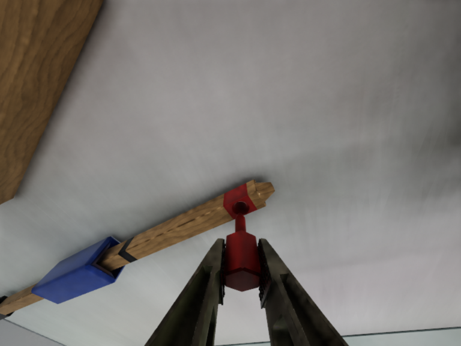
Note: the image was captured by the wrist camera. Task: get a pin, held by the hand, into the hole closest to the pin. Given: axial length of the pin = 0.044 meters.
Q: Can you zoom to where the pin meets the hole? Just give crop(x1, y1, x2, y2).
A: crop(190, 190, 290, 290)
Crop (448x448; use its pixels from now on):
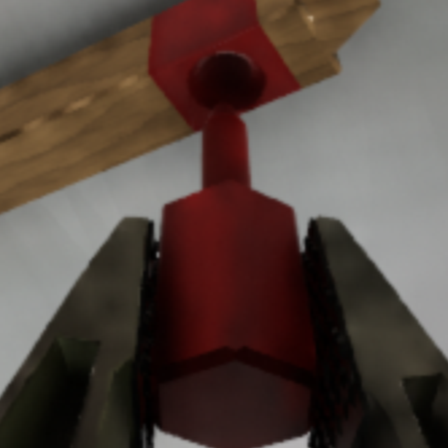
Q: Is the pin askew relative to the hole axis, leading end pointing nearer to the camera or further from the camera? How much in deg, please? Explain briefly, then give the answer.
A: If it were straight, the pin would be seen about 44° from end-on
It's seen about 43° from end-on
Its back end leans 44 - 43 = 1° nearer to the camera, so its leading end points further from the camera
Final answer: further, 1°
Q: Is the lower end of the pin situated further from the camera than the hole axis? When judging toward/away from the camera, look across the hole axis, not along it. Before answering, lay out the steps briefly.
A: Leading end at (223, 109), hole at (226, 82)
Gap along the axis ≈ 2.7 mm
Pushed straight in, it lands at (223, 97)
Its miss has a component of 14.9 px further from the camera
Scale that way ≈ 4.7 px/mm
Offset = 14.9 / 4.7 = 3.2 mm
Final answer: yes
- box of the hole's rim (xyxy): [190, 54, 262, 108]
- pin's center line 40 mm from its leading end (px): (232, 370)
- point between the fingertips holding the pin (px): (229, 249)
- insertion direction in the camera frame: [0.02, -0.48, 0.88]
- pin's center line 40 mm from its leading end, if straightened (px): (236, 374)
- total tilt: 1°
